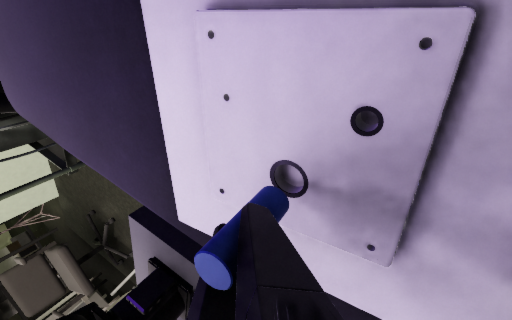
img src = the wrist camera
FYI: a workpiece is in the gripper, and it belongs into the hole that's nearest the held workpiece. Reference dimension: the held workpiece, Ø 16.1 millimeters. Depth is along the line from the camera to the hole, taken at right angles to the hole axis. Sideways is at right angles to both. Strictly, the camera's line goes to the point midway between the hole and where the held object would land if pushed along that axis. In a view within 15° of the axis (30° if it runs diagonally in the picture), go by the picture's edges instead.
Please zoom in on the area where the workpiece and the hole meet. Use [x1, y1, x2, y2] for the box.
[140, 110, 340, 310]
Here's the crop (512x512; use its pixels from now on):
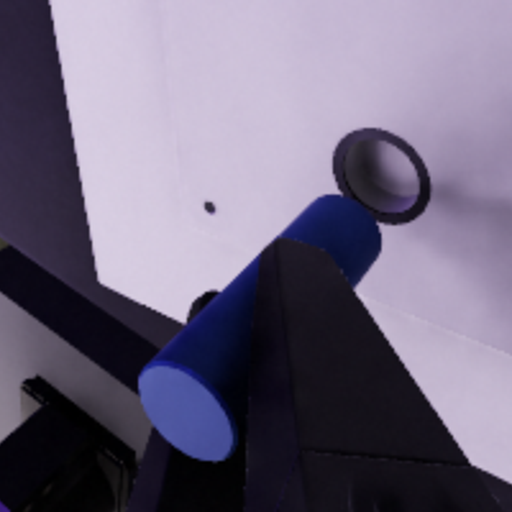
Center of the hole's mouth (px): (379, 177)
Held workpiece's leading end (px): (343, 231)
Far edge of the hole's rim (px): (358, 201)
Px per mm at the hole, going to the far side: 3.8
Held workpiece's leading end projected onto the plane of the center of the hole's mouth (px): (378, 193)
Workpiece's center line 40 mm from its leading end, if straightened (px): (212, 373)

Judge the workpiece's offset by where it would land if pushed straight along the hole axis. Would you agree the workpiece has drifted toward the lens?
No

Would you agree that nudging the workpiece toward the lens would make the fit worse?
No

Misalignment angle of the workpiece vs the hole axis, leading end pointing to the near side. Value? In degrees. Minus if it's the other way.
-4

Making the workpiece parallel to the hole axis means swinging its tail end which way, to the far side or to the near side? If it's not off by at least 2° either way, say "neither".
Far side
